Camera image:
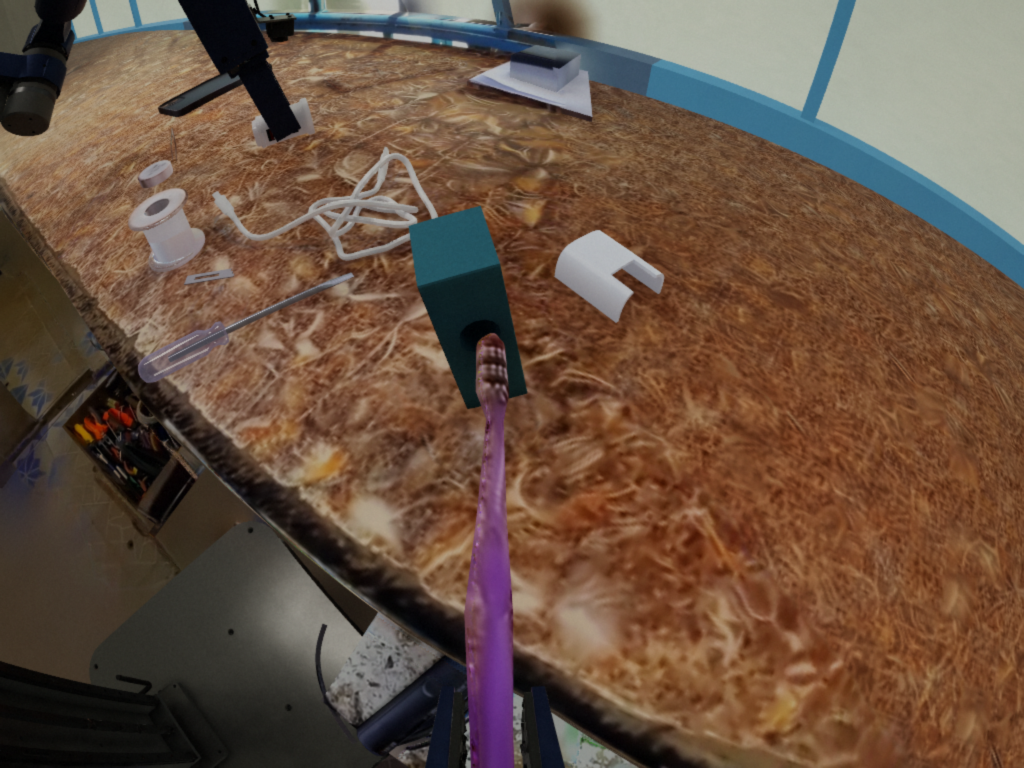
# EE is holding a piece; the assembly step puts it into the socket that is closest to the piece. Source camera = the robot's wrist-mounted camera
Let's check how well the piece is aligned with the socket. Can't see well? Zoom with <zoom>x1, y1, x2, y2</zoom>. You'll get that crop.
<zoom>400, 250, 570, 420</zoom>
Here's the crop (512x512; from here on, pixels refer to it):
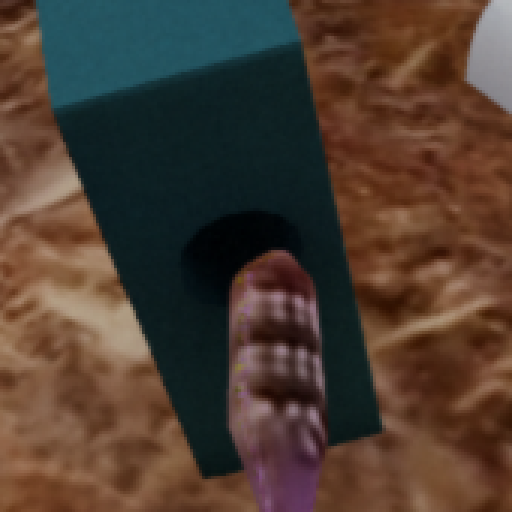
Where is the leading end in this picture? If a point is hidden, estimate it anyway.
[274, 267]
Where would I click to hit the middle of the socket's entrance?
[238, 259]
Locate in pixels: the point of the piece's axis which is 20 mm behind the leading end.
[273, 387]
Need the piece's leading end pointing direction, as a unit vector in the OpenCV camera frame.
[-0.02, -0.83, 0.56]
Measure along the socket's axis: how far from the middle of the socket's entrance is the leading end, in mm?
4.3 mm
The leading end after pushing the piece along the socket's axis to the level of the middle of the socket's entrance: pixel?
[267, 244]
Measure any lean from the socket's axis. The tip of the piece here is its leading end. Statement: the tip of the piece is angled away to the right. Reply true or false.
true
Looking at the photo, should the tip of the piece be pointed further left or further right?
It should be pointed further left.
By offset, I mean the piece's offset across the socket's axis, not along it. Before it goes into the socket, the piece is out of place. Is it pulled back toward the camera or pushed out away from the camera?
Pulled back
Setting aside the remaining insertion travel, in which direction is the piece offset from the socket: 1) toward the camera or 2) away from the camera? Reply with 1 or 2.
1
